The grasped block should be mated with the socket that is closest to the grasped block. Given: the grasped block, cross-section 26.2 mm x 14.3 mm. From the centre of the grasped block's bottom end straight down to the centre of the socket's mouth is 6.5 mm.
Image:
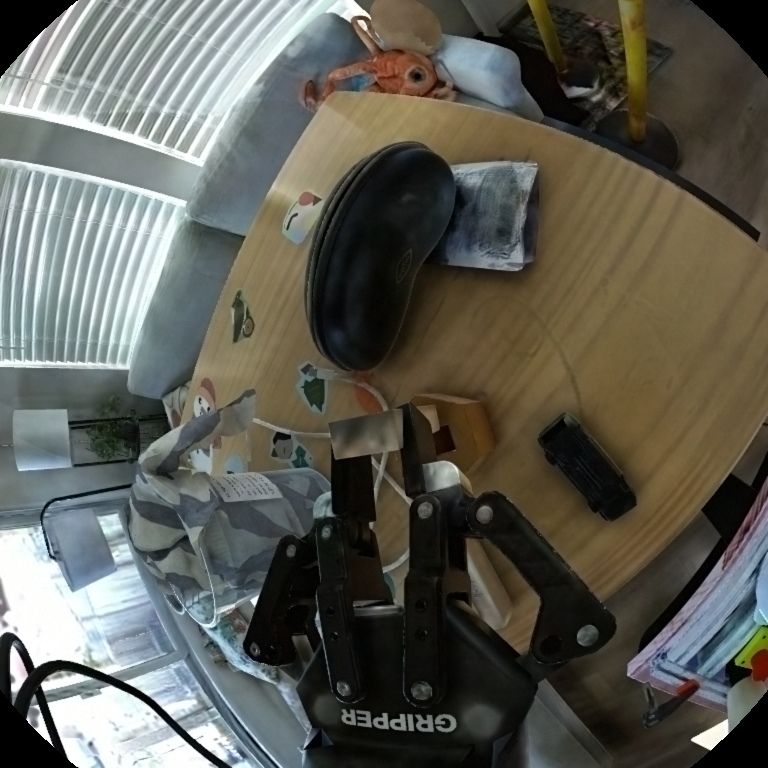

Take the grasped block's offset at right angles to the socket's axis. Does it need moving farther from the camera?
No.
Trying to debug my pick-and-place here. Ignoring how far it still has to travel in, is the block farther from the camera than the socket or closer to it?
Farther
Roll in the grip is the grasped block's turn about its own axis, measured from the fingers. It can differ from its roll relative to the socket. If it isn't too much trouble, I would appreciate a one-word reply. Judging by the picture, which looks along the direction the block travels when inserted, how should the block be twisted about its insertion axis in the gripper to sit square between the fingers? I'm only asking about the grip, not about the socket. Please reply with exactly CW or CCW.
CCW
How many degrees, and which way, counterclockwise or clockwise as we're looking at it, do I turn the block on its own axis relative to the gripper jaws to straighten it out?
7.5 degrees counterclockwise
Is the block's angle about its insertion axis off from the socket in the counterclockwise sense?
No.
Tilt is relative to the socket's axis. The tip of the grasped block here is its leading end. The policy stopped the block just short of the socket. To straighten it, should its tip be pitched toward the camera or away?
Its tip should be pitched toward the camera.
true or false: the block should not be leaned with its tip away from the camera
true
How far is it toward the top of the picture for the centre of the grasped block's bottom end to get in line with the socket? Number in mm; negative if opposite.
-14.7
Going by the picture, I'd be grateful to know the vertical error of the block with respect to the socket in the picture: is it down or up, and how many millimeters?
Up, 14.7 mm
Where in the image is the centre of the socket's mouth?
(430, 444)
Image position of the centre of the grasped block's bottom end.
(415, 421)
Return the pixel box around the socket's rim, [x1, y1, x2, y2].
[407, 423, 456, 463]
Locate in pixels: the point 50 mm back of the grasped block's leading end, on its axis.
(385, 429)
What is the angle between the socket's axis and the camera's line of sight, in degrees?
27.9 deg
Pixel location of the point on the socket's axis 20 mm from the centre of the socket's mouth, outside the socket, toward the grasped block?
(414, 449)
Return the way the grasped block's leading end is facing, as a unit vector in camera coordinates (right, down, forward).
[0.35, 0.04, 0.94]
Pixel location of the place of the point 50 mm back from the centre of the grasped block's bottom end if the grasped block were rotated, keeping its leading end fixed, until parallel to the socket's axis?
(361, 431)
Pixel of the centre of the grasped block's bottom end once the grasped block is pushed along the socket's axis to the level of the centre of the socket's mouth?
(421, 420)
